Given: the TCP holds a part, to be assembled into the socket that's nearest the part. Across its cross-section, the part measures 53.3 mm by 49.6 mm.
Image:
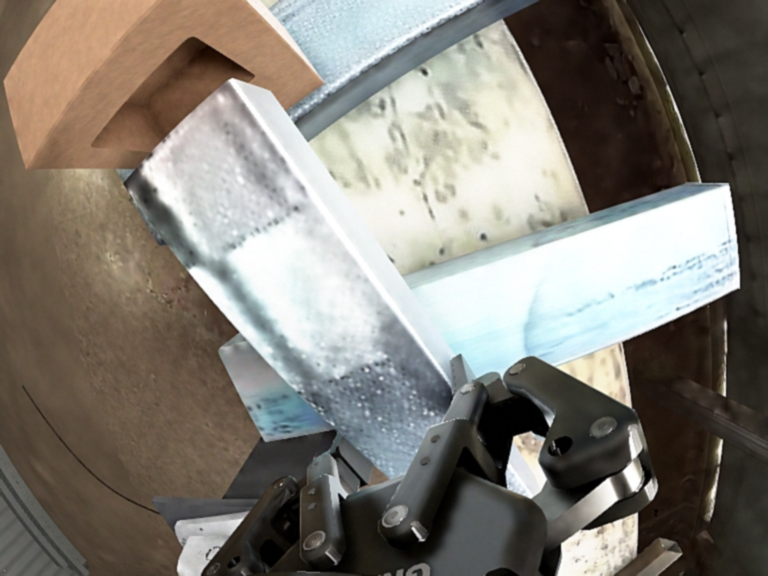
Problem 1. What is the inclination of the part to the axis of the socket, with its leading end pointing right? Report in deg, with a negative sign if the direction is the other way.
-5
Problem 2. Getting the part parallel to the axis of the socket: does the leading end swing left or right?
Right
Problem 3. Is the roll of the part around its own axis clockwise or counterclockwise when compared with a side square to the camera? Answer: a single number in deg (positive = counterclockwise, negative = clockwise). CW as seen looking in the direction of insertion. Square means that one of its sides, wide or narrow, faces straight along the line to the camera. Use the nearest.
21
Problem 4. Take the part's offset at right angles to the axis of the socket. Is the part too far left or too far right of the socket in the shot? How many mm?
Right, 3.4 mm
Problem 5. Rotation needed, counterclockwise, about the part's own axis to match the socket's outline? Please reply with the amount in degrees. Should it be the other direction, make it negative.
1
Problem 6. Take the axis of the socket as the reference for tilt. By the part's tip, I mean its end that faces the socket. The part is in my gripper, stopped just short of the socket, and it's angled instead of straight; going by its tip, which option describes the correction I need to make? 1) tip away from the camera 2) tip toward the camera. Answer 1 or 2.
1
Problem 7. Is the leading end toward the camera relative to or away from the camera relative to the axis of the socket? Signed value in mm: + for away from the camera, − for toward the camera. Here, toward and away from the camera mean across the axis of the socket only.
3.0
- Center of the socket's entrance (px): (176, 105)
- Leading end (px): (200, 130)
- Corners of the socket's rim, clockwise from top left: (191, 34), (256, 76), (169, 154), (88, 147)
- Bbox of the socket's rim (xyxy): [88, 34, 256, 154]
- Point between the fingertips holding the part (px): (412, 399)
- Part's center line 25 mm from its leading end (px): (237, 181)
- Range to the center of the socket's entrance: 15.4 cm
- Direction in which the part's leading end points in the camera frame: [-0.55, -0.76, -0.36]
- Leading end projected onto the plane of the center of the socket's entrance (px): (185, 103)
